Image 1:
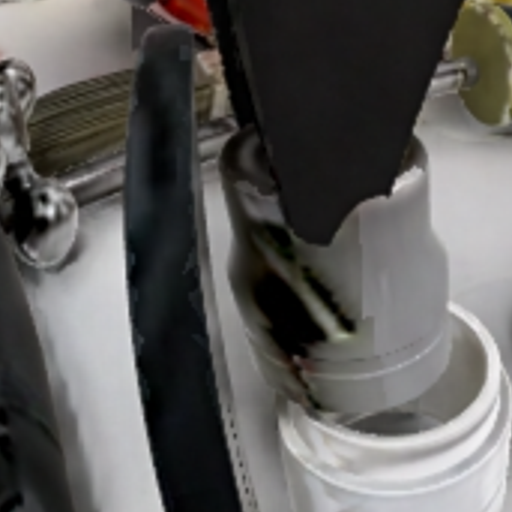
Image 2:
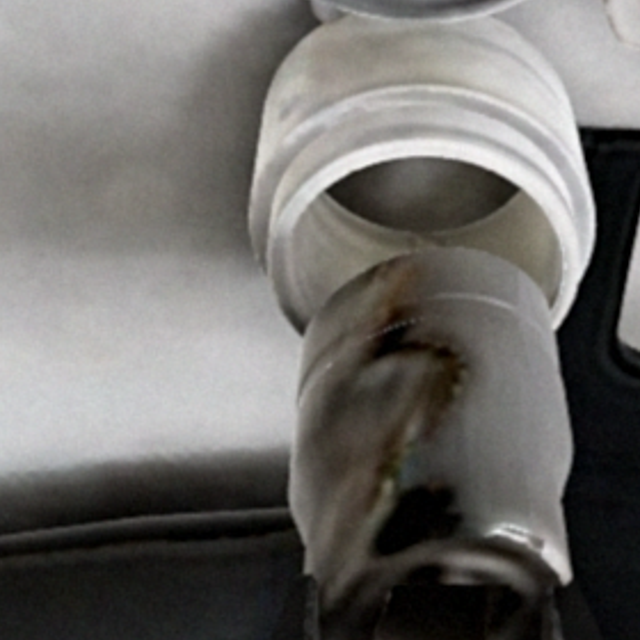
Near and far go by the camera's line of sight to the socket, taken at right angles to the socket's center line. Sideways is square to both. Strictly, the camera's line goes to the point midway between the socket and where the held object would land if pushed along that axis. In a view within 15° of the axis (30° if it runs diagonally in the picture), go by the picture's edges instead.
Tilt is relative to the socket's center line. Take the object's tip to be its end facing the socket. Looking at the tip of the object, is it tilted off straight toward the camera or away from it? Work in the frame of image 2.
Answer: Toward
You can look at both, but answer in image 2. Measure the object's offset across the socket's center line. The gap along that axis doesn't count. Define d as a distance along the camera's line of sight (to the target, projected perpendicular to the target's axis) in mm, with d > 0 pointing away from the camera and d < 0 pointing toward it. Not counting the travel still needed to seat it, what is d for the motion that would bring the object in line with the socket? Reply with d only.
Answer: -4.6
